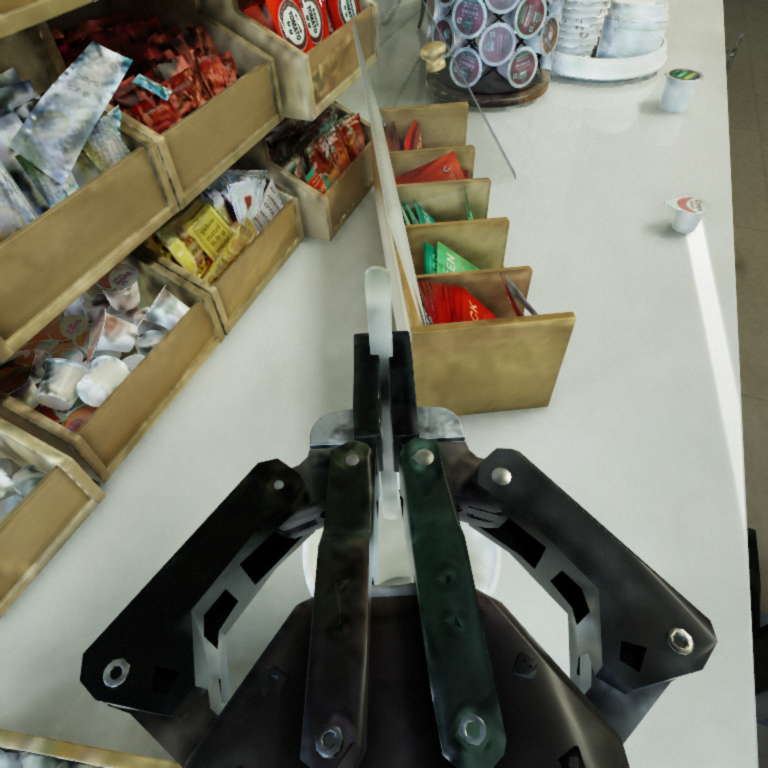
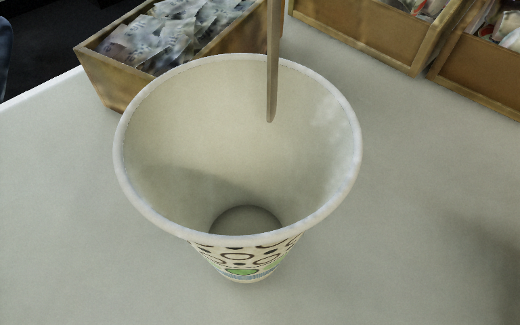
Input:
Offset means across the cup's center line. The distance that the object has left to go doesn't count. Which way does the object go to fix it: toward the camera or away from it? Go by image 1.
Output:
Toward the camera, 10.5 mm.

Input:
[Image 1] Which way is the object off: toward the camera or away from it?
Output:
Away from the camera, 10.5 mm.

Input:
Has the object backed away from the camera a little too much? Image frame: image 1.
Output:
Yes

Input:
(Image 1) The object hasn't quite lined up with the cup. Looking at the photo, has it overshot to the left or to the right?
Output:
It has overshot to the left.

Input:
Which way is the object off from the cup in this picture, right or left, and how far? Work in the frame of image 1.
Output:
Left, 4.0 mm
